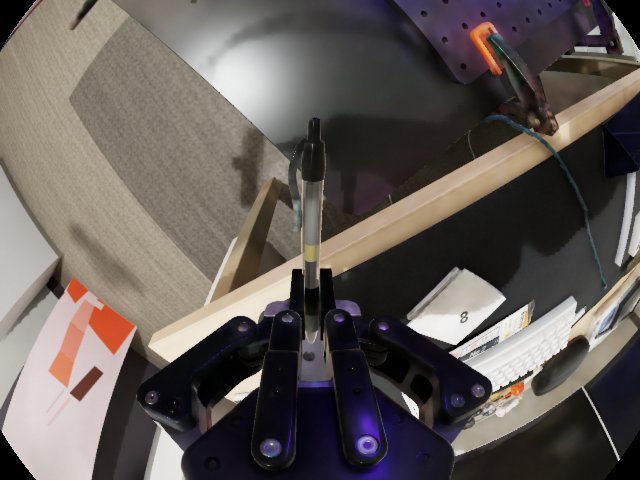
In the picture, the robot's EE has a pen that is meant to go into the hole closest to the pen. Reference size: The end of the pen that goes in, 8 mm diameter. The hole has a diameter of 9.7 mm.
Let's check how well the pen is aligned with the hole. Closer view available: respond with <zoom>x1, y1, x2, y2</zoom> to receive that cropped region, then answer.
<zoom>250, 310, 350, 410</zoom>
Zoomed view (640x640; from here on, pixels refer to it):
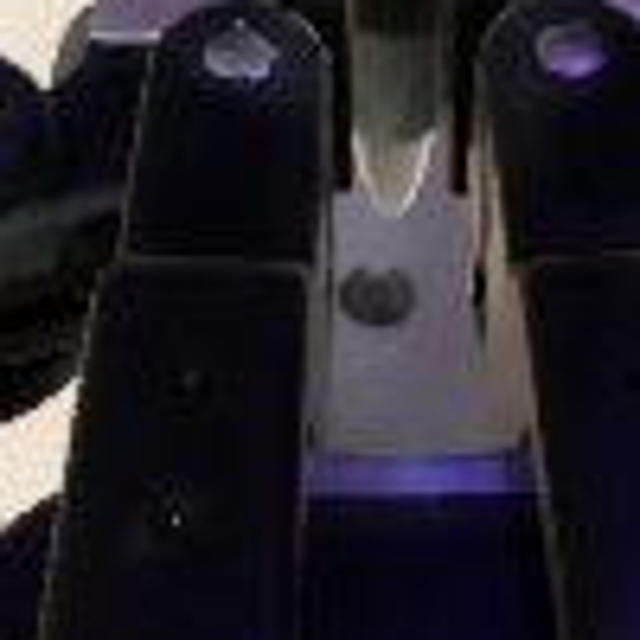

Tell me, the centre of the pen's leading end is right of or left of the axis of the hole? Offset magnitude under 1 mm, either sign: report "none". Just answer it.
right

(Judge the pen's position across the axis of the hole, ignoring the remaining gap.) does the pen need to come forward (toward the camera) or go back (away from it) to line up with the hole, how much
back, 2.1 mm

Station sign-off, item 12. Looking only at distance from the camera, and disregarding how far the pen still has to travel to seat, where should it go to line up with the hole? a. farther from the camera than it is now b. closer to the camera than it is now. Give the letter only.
a
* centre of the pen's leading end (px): [391, 203]
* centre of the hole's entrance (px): [377, 295]
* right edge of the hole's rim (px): [417, 294]
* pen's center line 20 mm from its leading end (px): [392, 88]
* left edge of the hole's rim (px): [337, 296]
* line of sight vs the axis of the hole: 33°
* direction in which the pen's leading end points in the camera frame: [-0.03, 0.86, 0.51]
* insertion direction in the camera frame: [-0.01, 0.86, 0.51]
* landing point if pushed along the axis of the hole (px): [394, 308]
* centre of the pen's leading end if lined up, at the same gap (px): [373, 189]
